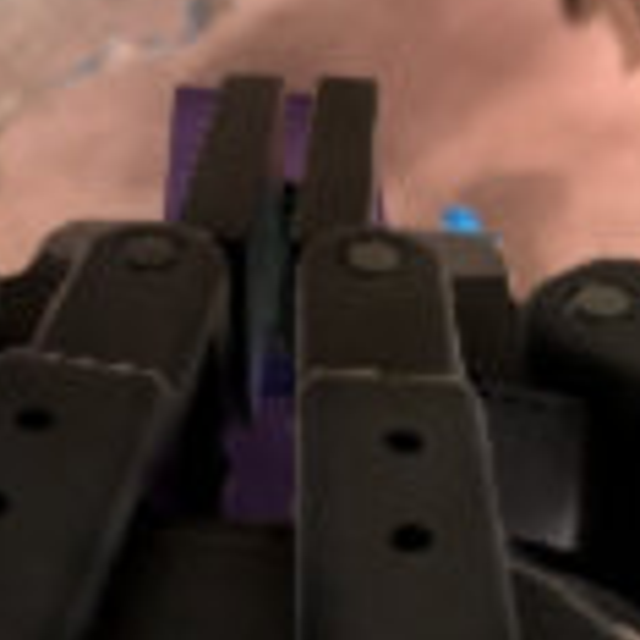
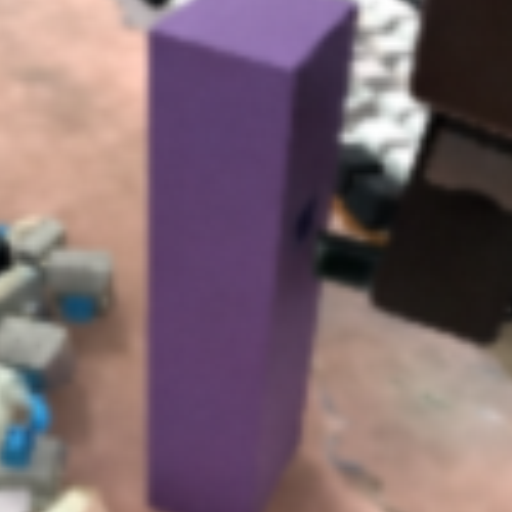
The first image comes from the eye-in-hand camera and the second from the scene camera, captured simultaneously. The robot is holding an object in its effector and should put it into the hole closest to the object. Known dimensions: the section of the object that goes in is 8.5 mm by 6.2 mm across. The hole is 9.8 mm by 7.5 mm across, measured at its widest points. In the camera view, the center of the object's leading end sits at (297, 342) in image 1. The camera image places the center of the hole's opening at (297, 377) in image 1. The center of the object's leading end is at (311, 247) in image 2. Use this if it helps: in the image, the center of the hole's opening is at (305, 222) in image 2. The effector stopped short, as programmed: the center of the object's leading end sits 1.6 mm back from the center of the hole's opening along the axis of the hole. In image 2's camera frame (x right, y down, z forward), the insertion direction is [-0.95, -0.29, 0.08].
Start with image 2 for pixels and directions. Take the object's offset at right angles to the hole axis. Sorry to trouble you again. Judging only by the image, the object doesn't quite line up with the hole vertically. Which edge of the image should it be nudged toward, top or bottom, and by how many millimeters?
Top, 3.8 mm

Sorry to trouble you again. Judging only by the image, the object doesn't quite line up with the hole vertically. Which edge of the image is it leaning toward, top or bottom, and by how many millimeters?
Bottom, 3.8 mm

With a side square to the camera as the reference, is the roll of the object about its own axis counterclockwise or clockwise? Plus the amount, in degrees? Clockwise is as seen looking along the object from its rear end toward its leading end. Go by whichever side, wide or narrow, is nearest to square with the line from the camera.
Unclear from this view: probably between 10.0 degrees counterclockwise and 58.0 degrees counterclockwise. I'd look again from closer, or from another side.

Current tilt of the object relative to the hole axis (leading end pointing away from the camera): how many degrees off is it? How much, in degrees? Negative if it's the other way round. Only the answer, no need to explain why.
-2.7

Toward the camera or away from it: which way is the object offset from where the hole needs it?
Away

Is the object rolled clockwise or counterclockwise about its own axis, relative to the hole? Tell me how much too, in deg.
clockwise, 9.9 degrees
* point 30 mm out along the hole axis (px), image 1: (318, 163)
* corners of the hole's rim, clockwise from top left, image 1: (254, 355), (338, 358), (342, 399), (255, 396)
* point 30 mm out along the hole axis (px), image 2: (477, 273)
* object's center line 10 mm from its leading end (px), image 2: (367, 266)
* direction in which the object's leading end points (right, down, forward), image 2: [-0.95, -0.31, 0.03]
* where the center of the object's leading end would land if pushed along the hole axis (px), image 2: (302, 245)
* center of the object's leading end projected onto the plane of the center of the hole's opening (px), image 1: (296, 352)

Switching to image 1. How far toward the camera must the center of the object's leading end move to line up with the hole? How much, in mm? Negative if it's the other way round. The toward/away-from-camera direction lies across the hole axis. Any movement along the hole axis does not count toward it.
4.6

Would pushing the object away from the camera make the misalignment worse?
Yes
